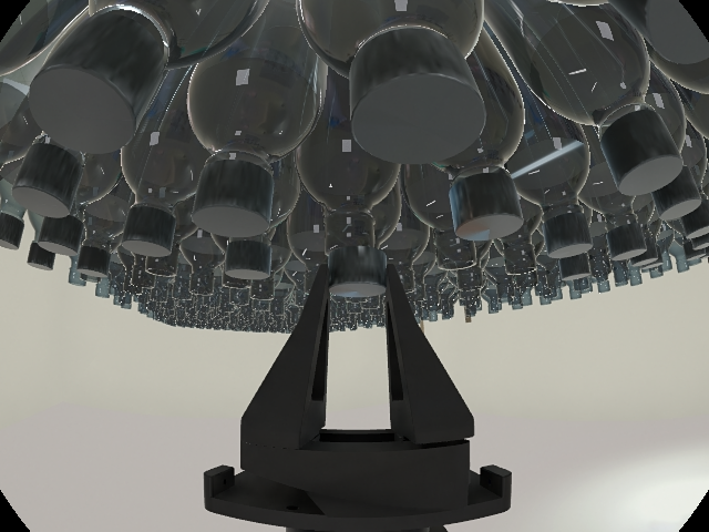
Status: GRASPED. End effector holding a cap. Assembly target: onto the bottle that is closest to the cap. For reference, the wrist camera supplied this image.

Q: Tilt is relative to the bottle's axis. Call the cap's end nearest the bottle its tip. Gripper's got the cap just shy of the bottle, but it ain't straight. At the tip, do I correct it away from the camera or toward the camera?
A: Toward

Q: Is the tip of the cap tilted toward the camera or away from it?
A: away

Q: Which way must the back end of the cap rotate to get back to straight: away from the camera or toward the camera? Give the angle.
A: Away from the camera, 4.5°

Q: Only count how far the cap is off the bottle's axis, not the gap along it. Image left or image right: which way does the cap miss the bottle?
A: Image right

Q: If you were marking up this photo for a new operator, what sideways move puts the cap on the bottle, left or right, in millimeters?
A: Left, 4 mm

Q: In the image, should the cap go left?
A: Yes
